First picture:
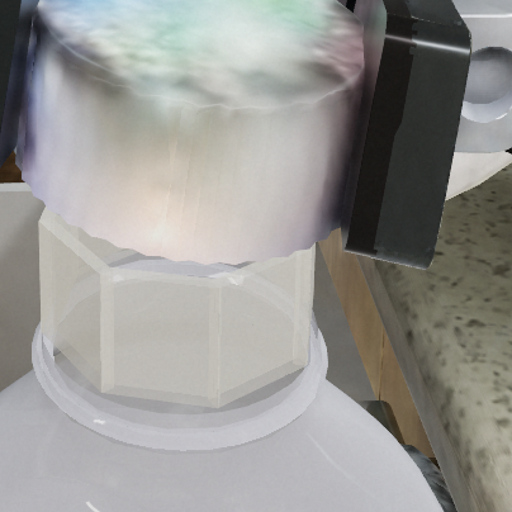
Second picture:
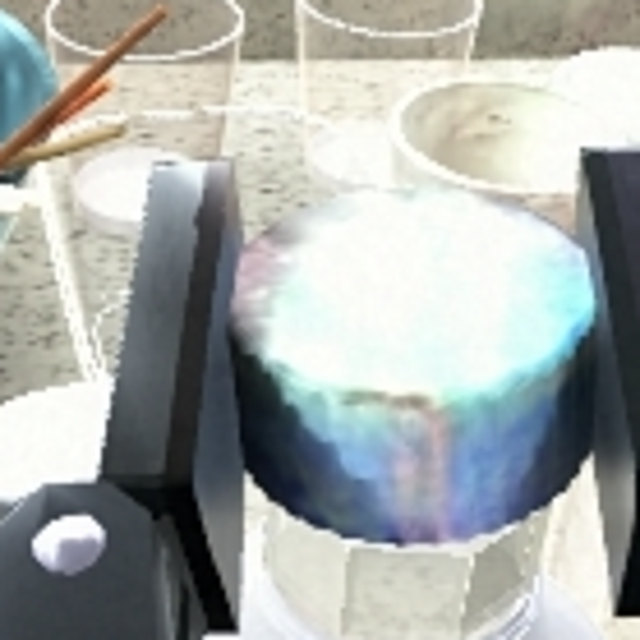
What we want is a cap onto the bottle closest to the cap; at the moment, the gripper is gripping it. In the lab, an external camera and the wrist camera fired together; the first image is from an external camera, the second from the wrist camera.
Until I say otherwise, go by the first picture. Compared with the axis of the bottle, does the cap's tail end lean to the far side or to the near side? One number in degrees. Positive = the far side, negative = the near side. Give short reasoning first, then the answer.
Bottom at [183, 163]
10 mm back along its center line: [195, 72]
If it were straight, that would be at [183, 70]
The difference has a component of 1.3 px to the near side
At about 4.49 px/mm, that's 1.3 / 4.49 = 0.3 mm
Its tail end leans asin(0.3 / 10) = 2° that way, so its bottom points to the far side
Answer: -2
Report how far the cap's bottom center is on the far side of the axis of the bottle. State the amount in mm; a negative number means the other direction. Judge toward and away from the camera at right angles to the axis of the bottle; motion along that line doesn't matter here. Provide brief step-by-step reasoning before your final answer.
The first picture: bottom at [183, 163], bottle at [179, 206]
The second picture: bottom at [414, 419], bottle at [412, 451]
Let g be the gap along the axis, d the offset away from the first picture's camera, and s the offset to the right in the first picture
s ≈ 0.3 mm
In the first picture it looks 4.1 mm out along the axis: 0.86 g + 0.51 d = 4.1
In the second picture it looks 3.0 mm out along the axis: 0.74 g - 0.66 d - 0.15 s = 3.0
Solving: g = 4.5 mm, d = 0.4 mm
Answer: 0.4
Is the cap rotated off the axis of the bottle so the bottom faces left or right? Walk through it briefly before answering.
Bottom at [183, 163]
10 mm back along its center line: [195, 72]
If it were straight, that would be at [183, 70]
The difference has a component of 12.0 px right
At about 10.36 px/mm, that's 12.0 / 10.36 = 1.2 mm
Its tail end leans asin(1.2 / 10) = 7° that way, so its bottom points left
Answer: left
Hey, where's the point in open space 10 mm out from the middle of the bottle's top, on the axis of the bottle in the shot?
[180, 114]
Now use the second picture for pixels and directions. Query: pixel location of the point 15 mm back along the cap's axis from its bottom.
[410, 288]
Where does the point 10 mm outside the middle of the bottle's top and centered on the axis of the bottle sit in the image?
[422, 371]
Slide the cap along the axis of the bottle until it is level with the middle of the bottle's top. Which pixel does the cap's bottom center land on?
[409, 454]
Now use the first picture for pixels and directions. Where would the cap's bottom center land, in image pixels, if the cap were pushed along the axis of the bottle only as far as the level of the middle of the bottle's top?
[182, 204]
